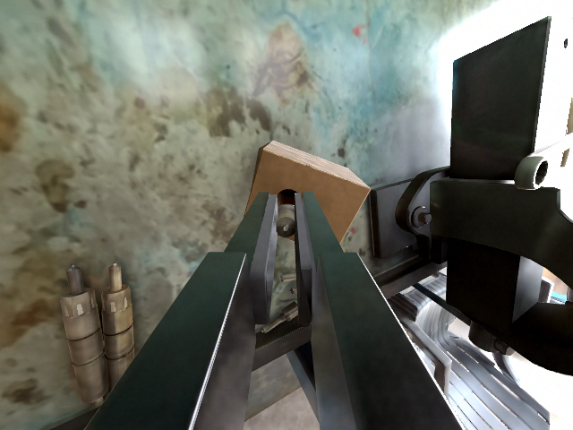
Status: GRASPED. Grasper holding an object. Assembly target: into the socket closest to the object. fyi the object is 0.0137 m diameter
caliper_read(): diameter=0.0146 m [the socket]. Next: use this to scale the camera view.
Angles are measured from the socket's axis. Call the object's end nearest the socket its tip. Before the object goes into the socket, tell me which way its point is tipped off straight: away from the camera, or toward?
Away
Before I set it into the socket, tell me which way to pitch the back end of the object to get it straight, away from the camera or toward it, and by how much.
Away from the camera by 21°
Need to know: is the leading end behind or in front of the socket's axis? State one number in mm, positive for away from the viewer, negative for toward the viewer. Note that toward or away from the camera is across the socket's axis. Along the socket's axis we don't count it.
6
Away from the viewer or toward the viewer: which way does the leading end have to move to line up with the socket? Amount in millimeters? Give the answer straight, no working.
6 mm toward
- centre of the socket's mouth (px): (288, 201)
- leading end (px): (287, 216)
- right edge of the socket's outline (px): (301, 202)
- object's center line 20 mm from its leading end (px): (286, 220)
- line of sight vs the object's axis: 5°
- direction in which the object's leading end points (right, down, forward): [0.01, -0.08, 1.00]
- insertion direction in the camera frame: [0.04, -0.43, 0.90]
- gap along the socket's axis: 6 mm
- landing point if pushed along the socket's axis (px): (287, 211)
